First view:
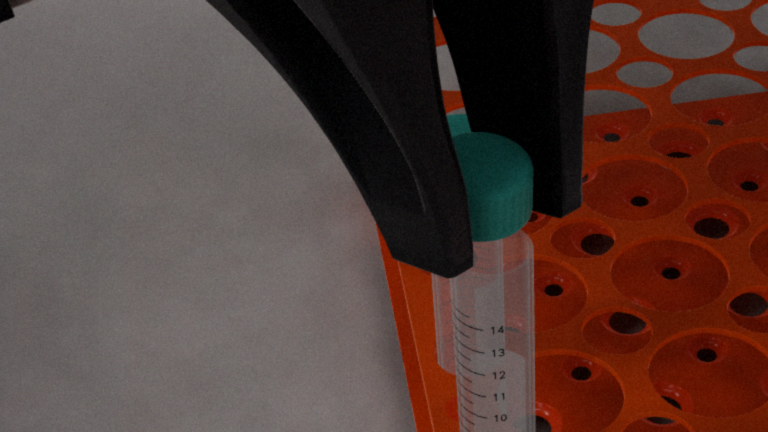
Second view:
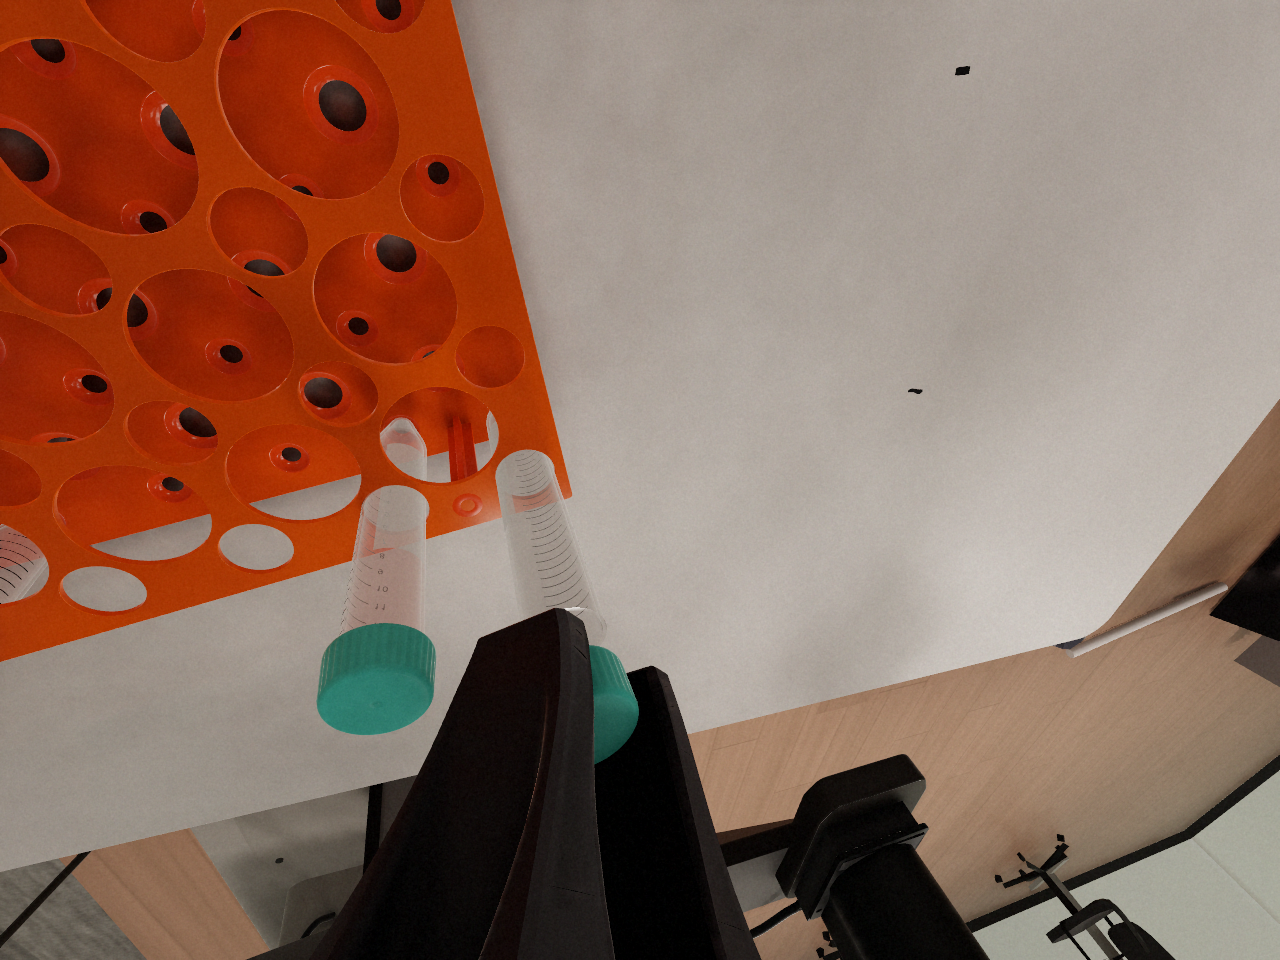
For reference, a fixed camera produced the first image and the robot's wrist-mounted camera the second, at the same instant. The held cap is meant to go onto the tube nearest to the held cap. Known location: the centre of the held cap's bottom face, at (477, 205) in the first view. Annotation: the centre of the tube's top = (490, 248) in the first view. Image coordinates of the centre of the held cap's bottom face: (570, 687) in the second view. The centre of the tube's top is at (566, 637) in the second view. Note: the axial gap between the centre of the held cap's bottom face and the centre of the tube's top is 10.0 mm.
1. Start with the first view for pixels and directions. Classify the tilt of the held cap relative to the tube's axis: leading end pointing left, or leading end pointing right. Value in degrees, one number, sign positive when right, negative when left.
-5
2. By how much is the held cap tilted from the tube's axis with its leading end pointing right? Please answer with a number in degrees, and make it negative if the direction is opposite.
-5
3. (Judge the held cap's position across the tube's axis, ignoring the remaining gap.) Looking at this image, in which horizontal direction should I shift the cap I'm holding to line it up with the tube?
To the right.
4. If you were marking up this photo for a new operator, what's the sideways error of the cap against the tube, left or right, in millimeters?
Left, 2.2 mm
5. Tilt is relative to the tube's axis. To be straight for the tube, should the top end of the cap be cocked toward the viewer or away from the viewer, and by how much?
Away from the viewer, 4°
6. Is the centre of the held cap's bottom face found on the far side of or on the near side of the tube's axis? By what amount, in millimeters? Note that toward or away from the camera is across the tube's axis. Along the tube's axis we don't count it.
1.4 mm to the far side
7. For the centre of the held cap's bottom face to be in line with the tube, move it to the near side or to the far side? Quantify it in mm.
1.4 mm to the near side
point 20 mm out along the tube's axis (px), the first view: (487, 167)
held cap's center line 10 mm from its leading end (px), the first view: (480, 165)
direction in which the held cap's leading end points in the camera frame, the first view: [-0.01, 0.74, 0.68]
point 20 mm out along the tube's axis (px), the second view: (589, 725)
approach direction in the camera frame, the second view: [-0.30, -0.54, 0.78]
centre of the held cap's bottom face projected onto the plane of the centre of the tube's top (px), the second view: (560, 646)
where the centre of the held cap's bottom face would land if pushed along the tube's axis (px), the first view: (479, 244)
